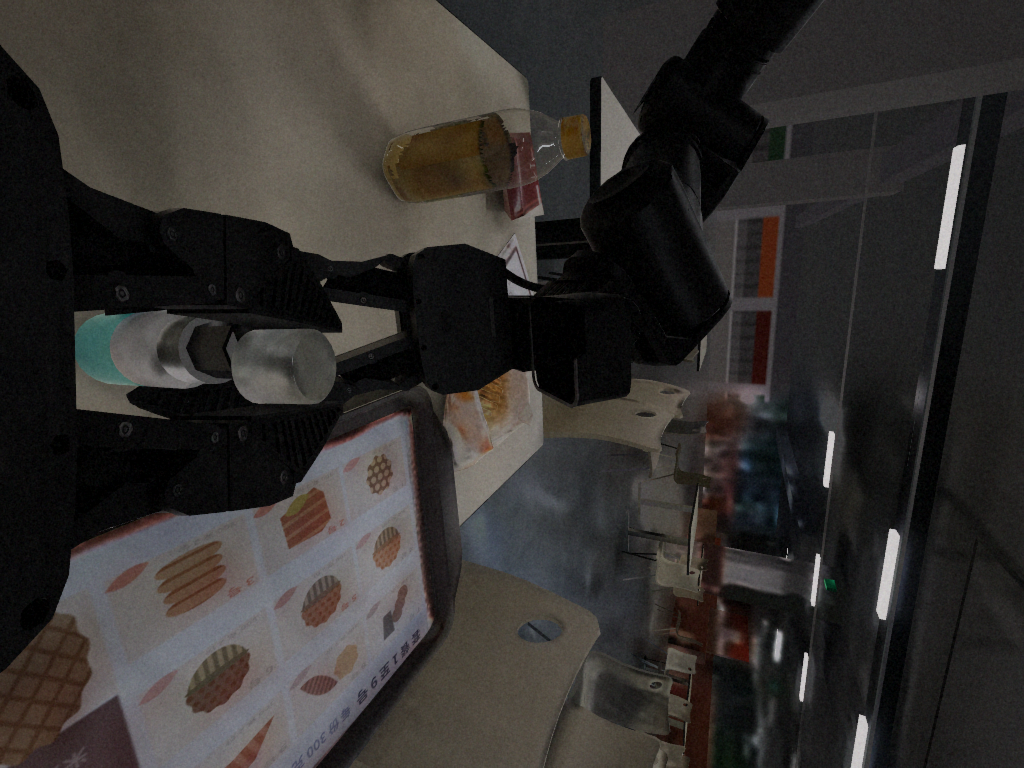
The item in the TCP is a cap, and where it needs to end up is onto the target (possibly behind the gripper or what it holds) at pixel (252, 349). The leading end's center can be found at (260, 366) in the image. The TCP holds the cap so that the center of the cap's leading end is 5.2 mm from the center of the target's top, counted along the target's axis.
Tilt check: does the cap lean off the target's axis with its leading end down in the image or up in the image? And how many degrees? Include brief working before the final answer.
Leading end at (260, 366)
20 mm back along its center line: (303, 366)
If it were straight, that would be at (295, 367)
The difference has a component of 0.9 px up in the image
At about 2.52 px/mm, that's 0.9 / 2.52 = 0.4 mm
Its tail end leans asin(0.4 / 20) = 1° that way, so its leading end points down in the image
Answer: down, 1°
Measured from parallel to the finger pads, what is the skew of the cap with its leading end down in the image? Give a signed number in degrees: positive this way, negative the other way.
0
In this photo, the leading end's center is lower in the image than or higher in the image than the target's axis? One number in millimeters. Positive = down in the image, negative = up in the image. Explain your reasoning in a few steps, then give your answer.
Leading end at (260, 366), target at (252, 349)
Gap along the axis ≈ 5.2 mm
Pushed straight on, it lands at (252, 366)
Its miss has a component of 17.1 px down in the image
Scale that way ≈ 2.42 px/mm
Offset = 17.1 / 2.42 = 7.1 mm
Answer: 7.1
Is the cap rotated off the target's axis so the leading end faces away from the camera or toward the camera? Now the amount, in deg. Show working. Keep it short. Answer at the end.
Leading end at (260, 366)
20 mm back along its center line: (303, 366)
If it were straight, that would be at (295, 367)
The difference has a component of 9.2 px away from the camera
At about 2.11 px/mm, that's 9.2 / 2.11 = 4.4 mm
Its tail end leans asin(4.4 / 20) = 13° that way, so its leading end points toward the camera
Answer: toward, 13°
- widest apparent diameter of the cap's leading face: 74 px
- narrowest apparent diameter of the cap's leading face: 55 px
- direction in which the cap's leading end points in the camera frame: [-0.98, -0.01, 0.22]
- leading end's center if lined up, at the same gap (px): (260, 349)
